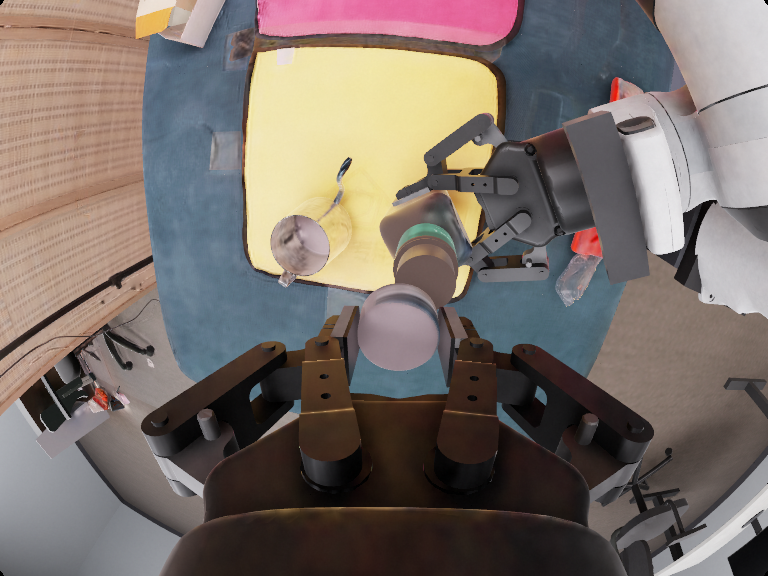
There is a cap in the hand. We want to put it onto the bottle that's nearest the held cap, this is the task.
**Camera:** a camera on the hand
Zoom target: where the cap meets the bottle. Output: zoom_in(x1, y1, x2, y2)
zoom_in(300, 200, 500, 400)
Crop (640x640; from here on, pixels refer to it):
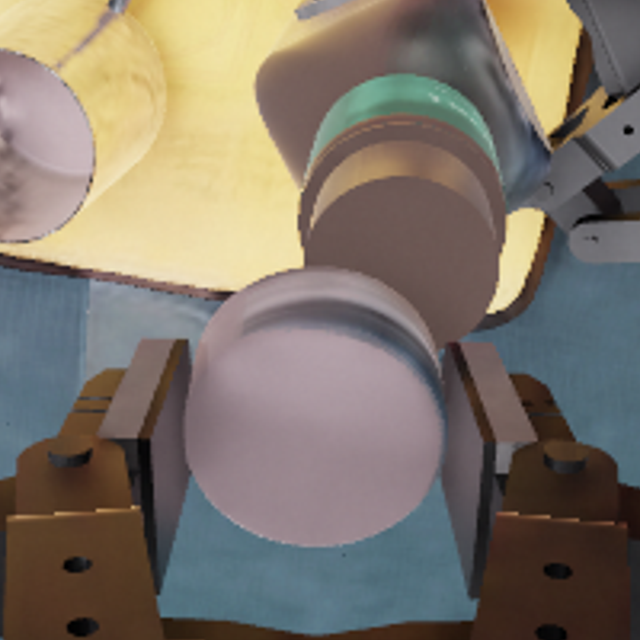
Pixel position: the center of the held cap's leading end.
(316, 378)
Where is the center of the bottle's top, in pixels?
(401, 270)
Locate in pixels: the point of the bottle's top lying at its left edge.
(302, 257)
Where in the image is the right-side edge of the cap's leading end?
(437, 388)
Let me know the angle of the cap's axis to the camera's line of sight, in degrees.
29°
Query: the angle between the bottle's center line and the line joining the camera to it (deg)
24°
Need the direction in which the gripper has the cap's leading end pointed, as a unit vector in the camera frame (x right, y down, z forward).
[0.05, -0.40, 0.91]
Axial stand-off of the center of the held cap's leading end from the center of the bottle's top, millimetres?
8 mm
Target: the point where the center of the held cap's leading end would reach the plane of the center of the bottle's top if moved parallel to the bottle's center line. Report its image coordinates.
(321, 354)
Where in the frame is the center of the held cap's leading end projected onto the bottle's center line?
(400, 291)
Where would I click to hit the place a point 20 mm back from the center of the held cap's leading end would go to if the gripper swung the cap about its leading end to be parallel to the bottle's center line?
(302, 447)
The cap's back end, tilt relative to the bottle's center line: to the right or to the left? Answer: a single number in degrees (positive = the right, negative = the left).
5
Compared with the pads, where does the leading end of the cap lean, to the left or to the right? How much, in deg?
0°
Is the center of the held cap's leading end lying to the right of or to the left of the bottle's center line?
left
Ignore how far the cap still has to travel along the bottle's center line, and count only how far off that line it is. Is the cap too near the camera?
No
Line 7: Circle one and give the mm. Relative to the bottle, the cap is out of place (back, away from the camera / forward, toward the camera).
Back, away from the camera, 17 mm
